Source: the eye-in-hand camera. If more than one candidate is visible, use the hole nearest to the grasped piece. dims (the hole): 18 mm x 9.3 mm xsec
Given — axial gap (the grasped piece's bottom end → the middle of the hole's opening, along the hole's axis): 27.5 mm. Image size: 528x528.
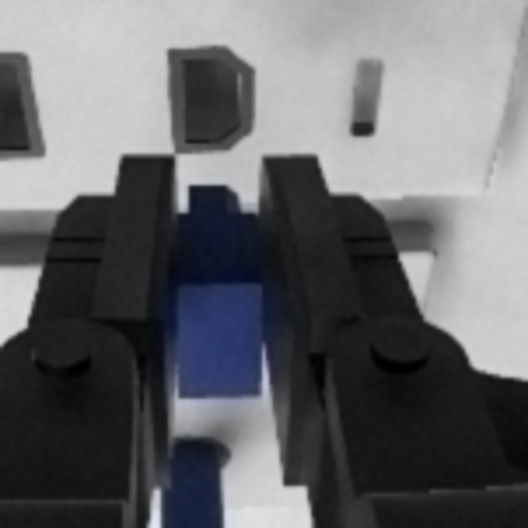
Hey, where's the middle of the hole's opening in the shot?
x=212, y=102
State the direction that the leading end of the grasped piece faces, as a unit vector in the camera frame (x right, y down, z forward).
[-0.10, -0.57, 0.81]
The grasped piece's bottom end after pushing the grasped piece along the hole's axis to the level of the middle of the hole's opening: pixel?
x=209, y=119
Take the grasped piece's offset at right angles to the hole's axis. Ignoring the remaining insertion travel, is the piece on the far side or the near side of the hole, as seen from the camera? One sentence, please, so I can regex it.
It is on the far side.
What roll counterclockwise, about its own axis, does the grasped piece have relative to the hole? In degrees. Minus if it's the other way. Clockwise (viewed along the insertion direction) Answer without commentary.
-2
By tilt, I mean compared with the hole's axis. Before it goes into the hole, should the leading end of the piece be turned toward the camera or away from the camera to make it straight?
toward
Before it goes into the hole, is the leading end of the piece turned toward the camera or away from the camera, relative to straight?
away
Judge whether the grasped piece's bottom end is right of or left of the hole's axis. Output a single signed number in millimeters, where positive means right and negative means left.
-1
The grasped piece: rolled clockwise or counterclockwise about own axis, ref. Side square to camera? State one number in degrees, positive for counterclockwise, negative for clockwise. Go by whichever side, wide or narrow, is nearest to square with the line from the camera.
-3
